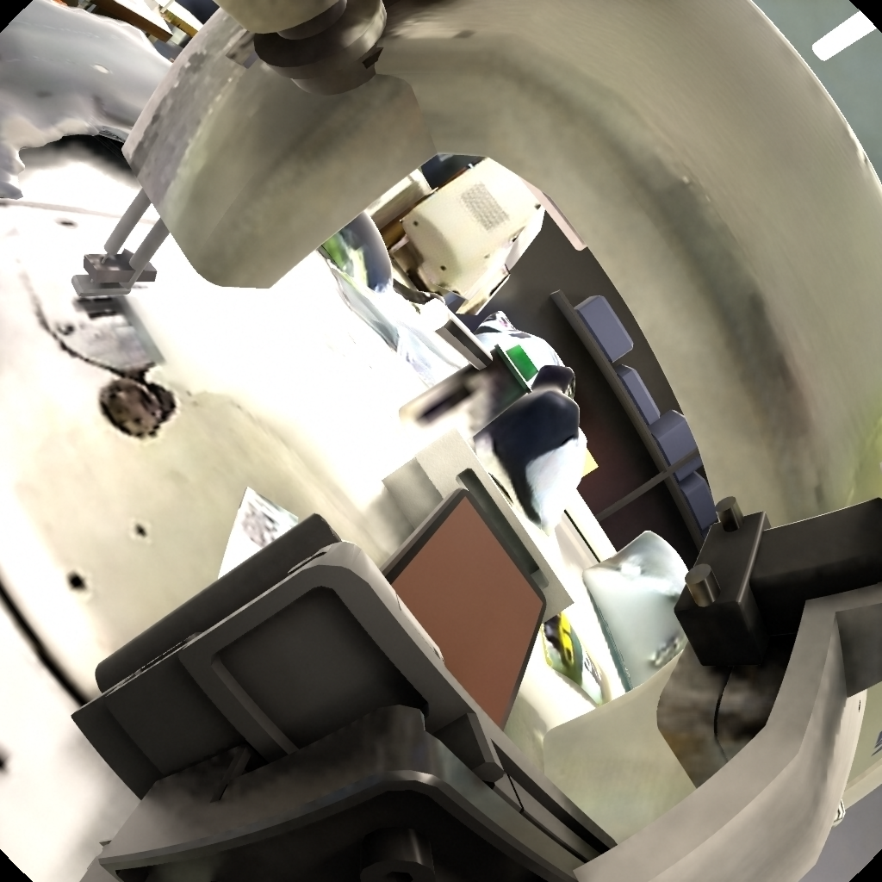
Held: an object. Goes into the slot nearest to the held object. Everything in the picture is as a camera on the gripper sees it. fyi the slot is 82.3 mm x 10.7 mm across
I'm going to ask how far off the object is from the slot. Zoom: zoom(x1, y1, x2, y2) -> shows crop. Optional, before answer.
zoom(360, 370, 690, 700)
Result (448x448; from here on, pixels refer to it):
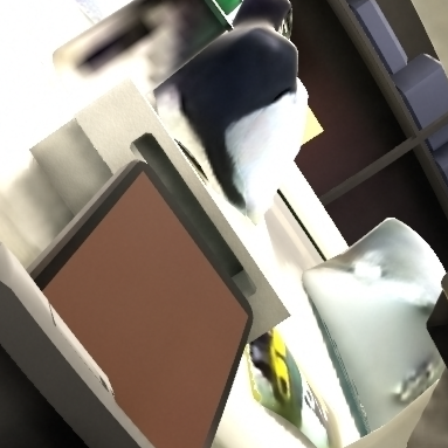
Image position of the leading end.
[194, 240]
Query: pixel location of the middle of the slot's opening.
[195, 221]
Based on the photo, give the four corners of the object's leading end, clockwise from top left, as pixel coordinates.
[130, 169], [148, 158], [253, 306], [235, 313]
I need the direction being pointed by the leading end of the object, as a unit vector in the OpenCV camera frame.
[0.39, -0.31, 0.87]
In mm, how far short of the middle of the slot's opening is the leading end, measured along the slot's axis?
Unclear when looking along the axis: about 1 to 25 mm. A look from the side would help.
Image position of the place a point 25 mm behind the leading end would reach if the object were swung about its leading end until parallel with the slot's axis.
[200, 260]
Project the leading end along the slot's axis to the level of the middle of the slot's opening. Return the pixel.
[191, 231]
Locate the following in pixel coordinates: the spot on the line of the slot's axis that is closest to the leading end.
[199, 229]
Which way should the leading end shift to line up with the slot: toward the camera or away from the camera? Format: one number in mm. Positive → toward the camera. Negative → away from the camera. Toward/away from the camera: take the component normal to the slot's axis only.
+3.6
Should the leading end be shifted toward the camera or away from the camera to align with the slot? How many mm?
Toward, 3.6 mm
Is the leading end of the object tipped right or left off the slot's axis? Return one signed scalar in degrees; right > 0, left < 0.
+24.6
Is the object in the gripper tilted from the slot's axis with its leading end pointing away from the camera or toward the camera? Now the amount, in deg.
Toward, 10.3°
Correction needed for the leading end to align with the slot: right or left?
Right
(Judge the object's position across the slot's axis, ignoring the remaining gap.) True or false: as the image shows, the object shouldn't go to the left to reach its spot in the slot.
True
